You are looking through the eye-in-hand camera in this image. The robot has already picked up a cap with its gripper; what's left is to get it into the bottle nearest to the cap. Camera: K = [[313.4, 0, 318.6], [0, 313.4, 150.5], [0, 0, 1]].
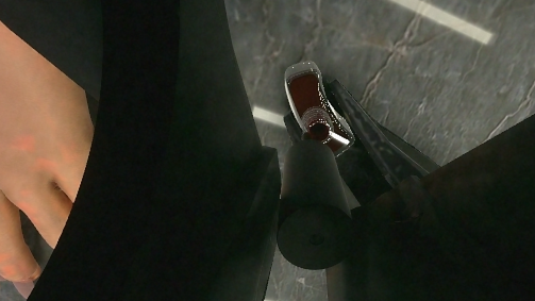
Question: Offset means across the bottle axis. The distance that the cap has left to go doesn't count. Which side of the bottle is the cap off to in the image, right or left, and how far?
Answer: Left, 4.7 mm

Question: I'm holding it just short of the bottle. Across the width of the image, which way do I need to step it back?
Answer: To the right.

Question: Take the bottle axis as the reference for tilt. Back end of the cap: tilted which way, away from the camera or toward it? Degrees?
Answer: Toward the camera, 3.6°
